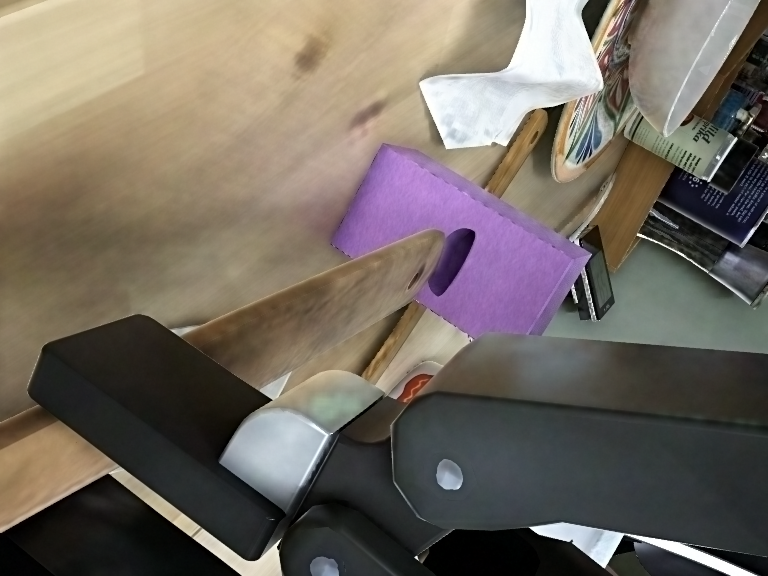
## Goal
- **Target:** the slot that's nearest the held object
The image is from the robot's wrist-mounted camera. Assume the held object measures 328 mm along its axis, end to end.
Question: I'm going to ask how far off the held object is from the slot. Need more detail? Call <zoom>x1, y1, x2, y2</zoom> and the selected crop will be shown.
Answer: <zoom>270, 50, 610, 390</zoom>
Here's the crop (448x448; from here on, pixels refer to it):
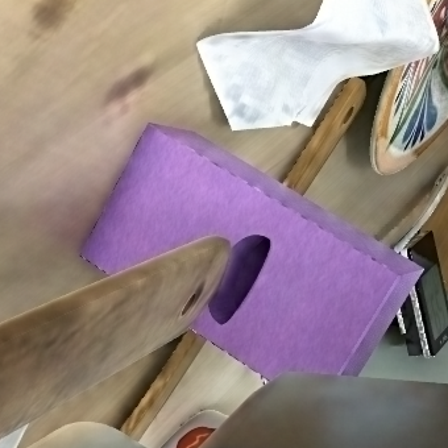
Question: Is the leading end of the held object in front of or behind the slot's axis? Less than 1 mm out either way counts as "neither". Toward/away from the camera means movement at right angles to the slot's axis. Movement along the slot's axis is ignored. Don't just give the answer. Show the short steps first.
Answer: Leading end at (201, 277), slot at (235, 276)
Gap along the axis ≈ 47.8 mm
Pushed straight in, it lands at (259, 269)
Its miss has a component of 24.8 px toward the viewer
Scale that way ≈ 3.28 px/mm
Offset = 24.8 / 3.28 = 7.6 mm
=> In front
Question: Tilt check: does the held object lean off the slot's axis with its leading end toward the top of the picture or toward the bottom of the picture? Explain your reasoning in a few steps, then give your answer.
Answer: Leading end at (201, 277)
50 mm back along its center line: (128, 312)
If it were straight, that would be at (116, 290)
The difference has a component of 23.2 px toward the bottom of the picture
At about 4.85 px/mm, that's 23.2 / 4.85 = 4.8 mm
Its rear end leans asin(4.8 / 50) = 6° that way, so its leading end points toward the top of the picture
=> Up
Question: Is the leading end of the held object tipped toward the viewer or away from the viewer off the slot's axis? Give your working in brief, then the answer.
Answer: Leading end at (201, 277)
50 mm back along its center line: (128, 312)
If it were straight, that would be at (116, 290)
The difference has a component of 8.0 px toward the viewer
At about 4.4 px/mm, that's 8.0 / 4.4 = 1.8 mm
Its rear end leans asin(1.8 / 50) = 2° that way, so its leading end points away from the viewer
=> Away
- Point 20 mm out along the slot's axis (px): (212, 280)
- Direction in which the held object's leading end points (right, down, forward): [0.34, -0.17, 0.92]
